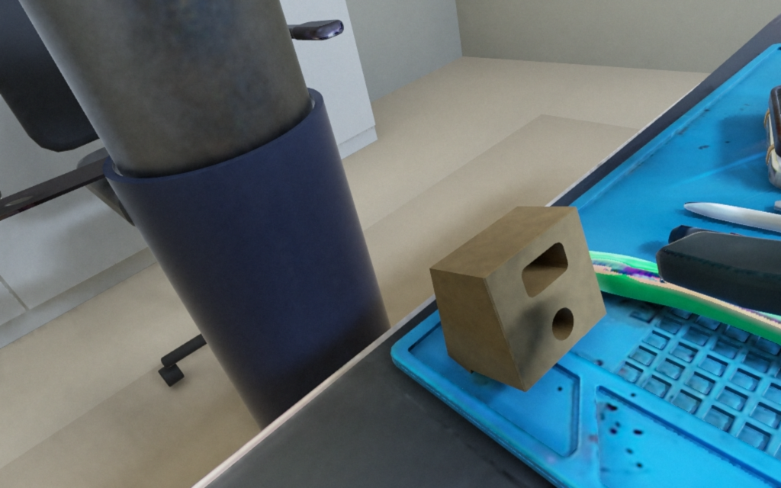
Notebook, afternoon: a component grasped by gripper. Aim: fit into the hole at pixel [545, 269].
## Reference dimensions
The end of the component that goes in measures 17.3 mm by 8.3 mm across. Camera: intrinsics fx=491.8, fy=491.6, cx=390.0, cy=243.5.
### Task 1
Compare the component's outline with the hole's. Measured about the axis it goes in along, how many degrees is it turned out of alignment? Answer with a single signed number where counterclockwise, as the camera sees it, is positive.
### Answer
-5 degrees
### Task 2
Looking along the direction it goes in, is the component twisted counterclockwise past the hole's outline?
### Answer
No.
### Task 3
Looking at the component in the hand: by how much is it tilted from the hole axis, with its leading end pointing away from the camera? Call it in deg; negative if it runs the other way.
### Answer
6
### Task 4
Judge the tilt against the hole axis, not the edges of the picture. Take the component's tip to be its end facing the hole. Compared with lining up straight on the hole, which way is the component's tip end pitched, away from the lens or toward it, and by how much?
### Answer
Away from the lens, 6°
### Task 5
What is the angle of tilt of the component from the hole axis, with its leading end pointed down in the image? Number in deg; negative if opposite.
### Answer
-5
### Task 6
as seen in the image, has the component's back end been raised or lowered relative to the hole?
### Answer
it's been lowered.
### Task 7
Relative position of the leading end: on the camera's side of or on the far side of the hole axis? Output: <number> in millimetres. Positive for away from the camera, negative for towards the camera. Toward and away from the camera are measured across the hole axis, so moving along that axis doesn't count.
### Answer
0.6
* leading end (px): [668, 257]
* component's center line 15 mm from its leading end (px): [737, 269]
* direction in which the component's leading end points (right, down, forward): [-0.44, -0.14, 0.89]
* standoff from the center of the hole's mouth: 33.3 mm
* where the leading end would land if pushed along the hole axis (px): [549, 246]
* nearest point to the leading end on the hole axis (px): [663, 286]
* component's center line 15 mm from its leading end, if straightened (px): [743, 264]
